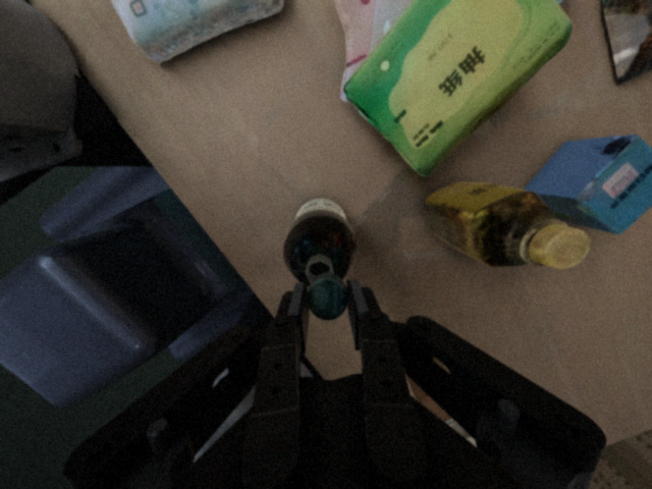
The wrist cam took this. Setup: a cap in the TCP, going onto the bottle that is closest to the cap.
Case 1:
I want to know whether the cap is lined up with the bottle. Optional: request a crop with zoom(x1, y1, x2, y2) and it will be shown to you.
zoom(260, 220, 370, 330)
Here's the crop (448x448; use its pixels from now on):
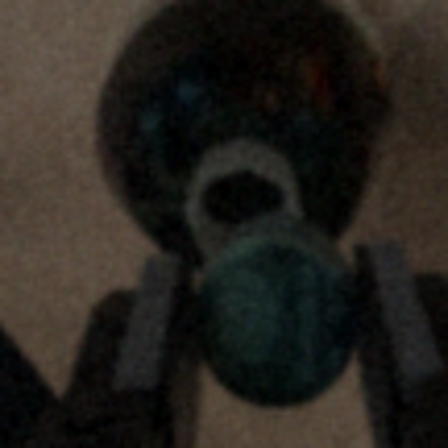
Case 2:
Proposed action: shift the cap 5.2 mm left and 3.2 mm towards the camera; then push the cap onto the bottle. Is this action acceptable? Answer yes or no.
No. Tilt the cap's back end 12° away from the camera, pivoting on its leading end. Then make that move, and guide it straight on.
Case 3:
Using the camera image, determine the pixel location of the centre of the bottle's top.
[243, 215]
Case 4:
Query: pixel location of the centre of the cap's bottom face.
[275, 293]
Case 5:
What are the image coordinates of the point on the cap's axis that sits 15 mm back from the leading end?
[275, 324]
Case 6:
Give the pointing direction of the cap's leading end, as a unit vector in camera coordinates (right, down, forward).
[0.01, -0.10, 0.99]
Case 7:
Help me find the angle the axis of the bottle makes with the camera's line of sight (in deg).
24°
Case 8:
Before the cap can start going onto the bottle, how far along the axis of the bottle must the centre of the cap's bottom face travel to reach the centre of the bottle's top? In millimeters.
21.7 mm
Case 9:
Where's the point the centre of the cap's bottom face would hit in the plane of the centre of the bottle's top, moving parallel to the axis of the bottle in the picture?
[273, 232]
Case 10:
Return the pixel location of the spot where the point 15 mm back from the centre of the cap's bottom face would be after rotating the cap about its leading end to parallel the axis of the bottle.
[277, 345]
